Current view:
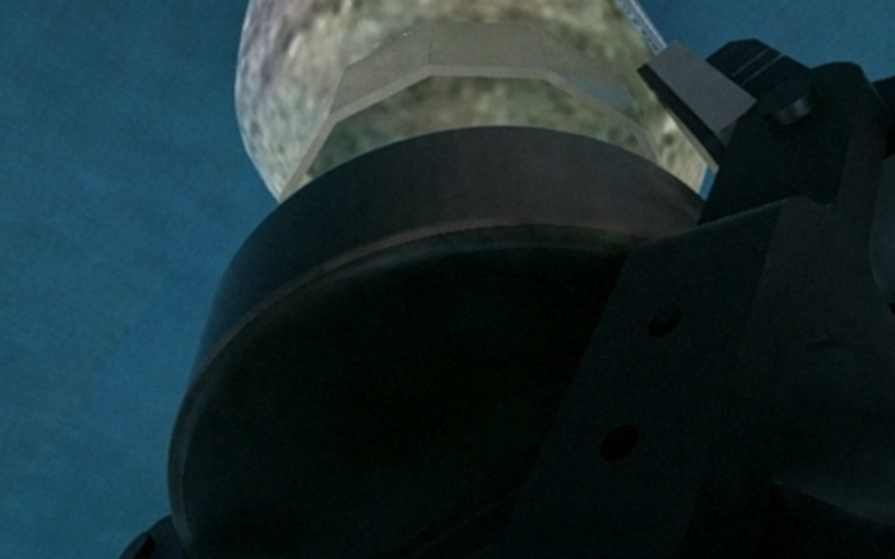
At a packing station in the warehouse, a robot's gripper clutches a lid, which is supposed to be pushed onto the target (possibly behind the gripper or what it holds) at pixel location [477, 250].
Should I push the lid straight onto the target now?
No. Tilt the lid's rear end 5° left, pivoting on its leading end. Then guide it straight on.
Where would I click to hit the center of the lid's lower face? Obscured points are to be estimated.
x=482, y=367
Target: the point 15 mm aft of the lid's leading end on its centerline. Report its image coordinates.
x=497, y=465
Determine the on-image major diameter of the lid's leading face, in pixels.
548 px
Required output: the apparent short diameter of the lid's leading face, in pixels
416 px
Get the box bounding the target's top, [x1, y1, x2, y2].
[280, 65, 677, 392]
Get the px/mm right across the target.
6.8
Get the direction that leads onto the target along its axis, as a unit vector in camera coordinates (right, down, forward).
[0.03, -0.53, 0.85]
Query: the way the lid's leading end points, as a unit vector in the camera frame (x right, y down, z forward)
[-0.06, -0.51, 0.85]
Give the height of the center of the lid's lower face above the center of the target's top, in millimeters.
24.3 mm
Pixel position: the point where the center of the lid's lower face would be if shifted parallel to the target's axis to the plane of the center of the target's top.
x=480, y=251
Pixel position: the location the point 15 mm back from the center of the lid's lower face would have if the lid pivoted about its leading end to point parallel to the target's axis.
x=484, y=467
